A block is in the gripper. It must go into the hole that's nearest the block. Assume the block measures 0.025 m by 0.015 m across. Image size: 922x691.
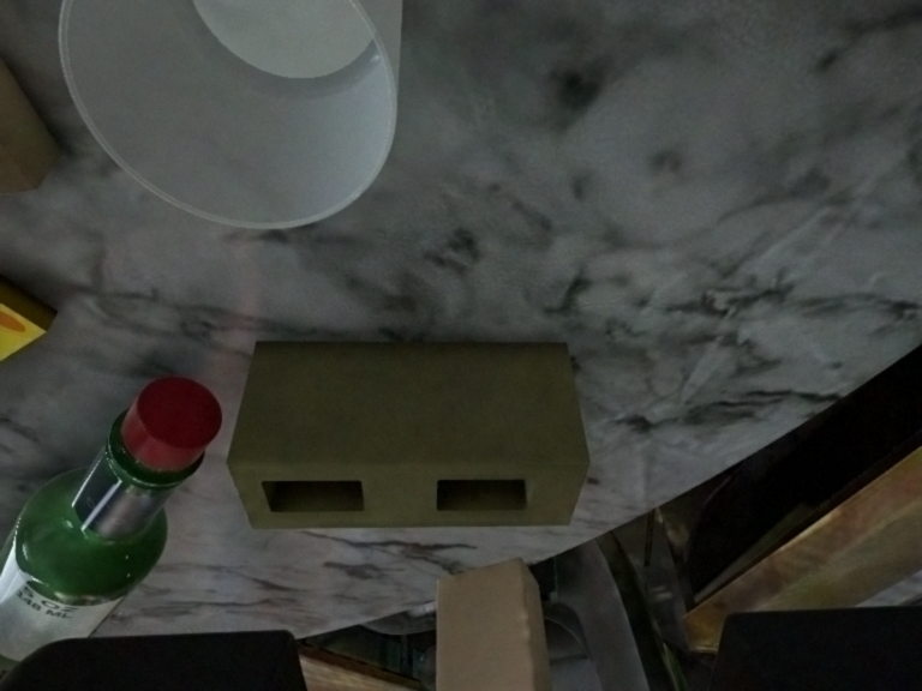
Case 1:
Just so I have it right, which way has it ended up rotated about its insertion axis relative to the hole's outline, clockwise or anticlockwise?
Anticlockwise

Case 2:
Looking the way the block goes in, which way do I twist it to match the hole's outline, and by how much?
Clockwise, 25°

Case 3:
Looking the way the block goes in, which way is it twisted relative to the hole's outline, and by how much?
Counterclockwise, 25°

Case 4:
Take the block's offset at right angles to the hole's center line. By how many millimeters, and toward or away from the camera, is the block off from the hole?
15 mm away from the camera.

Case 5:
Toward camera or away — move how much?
15 mm toward the camera.

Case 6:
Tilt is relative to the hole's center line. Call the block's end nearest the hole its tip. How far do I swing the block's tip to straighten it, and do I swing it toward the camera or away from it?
10°, toward the camera
